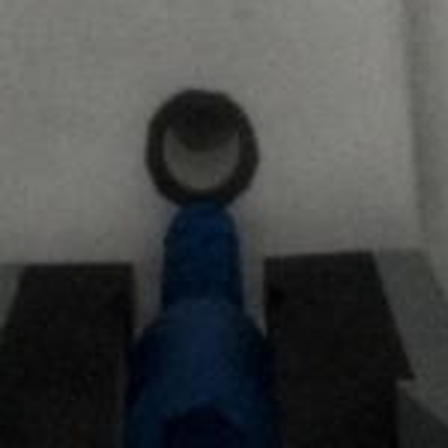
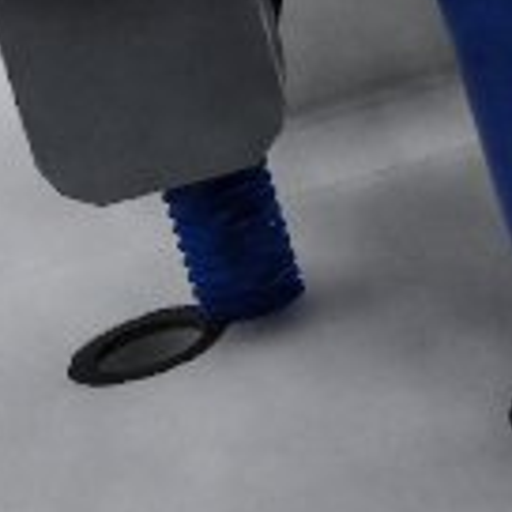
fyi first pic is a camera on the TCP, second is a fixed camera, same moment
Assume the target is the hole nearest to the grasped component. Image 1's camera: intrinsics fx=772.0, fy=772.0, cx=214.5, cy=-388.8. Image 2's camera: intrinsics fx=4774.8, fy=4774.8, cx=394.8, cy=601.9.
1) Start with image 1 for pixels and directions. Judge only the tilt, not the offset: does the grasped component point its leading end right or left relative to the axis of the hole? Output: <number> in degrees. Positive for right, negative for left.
-1
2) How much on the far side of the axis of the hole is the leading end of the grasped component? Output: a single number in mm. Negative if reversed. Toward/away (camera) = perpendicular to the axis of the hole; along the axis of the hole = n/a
8.5
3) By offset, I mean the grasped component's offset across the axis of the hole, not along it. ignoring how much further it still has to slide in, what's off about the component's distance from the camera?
it's too far
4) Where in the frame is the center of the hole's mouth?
(201, 150)
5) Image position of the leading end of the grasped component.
(201, 241)
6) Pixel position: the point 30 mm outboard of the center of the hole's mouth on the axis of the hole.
(190, 331)
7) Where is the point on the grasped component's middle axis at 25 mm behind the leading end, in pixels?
(200, 425)
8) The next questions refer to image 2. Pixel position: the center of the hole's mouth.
(148, 344)
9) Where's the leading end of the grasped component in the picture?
(252, 301)
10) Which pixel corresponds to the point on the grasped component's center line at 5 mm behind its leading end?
(232, 240)
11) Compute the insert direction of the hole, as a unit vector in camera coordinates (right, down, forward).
[0.29, 0.86, 0.41]
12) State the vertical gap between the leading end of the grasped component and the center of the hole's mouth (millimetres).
1.1 mm
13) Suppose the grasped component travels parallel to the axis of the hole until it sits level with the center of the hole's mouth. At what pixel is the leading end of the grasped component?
(256, 314)
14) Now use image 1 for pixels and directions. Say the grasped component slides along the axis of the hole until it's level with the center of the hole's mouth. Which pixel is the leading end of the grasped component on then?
(202, 235)
